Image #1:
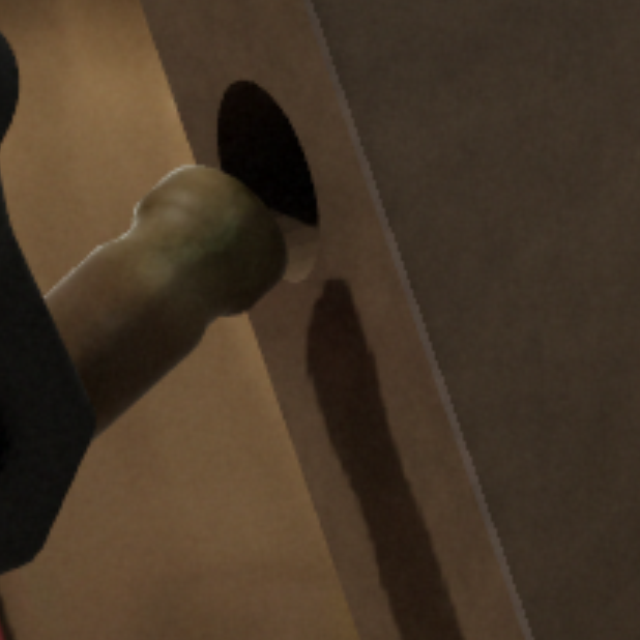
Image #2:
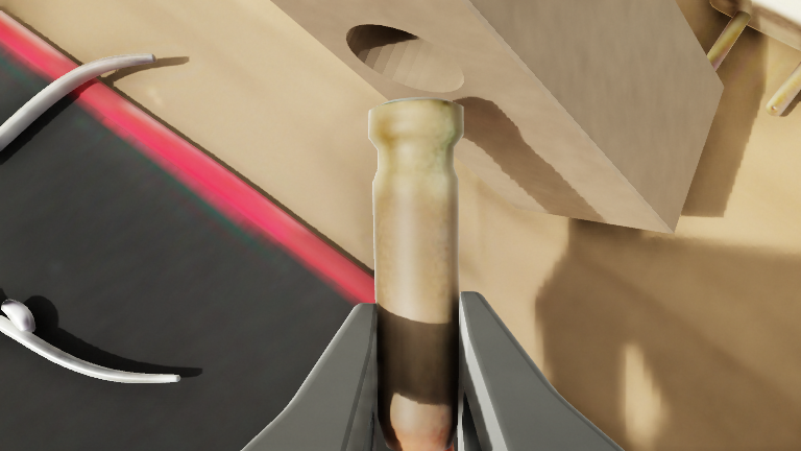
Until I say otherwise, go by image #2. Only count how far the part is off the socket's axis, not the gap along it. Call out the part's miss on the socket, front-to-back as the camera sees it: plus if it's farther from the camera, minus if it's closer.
-0.8 mm
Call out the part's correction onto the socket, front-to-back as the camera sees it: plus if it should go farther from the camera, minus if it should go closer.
+0.8 mm
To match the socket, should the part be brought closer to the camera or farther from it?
Farther
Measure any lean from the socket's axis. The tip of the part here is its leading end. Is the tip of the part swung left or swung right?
It's swung left.
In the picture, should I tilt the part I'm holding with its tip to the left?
No
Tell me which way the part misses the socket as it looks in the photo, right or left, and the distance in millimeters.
Right, 4.3 millimeters
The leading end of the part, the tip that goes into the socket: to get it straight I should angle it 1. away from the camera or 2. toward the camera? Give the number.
1
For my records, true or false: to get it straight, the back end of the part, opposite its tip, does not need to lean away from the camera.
True
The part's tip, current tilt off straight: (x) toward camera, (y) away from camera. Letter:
x
